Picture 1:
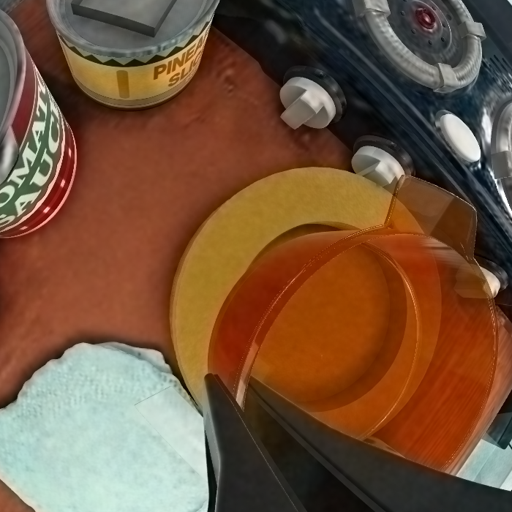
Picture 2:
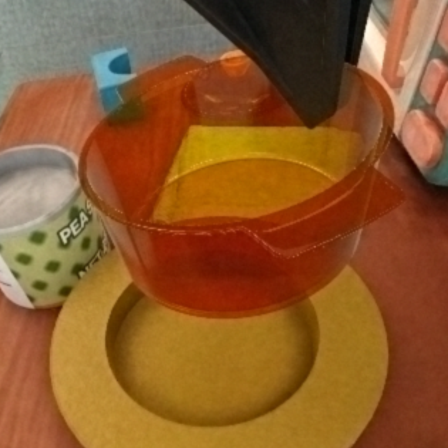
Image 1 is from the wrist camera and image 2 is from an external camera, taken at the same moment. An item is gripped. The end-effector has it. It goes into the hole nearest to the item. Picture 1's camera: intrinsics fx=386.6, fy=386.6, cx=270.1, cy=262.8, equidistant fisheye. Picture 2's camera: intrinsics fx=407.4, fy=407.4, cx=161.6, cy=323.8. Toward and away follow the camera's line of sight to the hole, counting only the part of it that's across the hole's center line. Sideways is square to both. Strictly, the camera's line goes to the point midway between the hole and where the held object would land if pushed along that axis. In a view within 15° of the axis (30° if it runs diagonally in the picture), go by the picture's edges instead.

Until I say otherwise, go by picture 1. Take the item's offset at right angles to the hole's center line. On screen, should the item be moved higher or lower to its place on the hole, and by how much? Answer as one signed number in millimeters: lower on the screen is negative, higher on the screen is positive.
+12.6 mm
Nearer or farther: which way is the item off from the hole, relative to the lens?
Nearer
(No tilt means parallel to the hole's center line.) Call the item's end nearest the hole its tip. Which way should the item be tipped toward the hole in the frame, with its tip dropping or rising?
dropping
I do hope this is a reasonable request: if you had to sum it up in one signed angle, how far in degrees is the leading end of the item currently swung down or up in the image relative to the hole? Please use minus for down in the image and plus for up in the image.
+2°
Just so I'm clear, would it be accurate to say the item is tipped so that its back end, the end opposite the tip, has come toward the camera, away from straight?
No
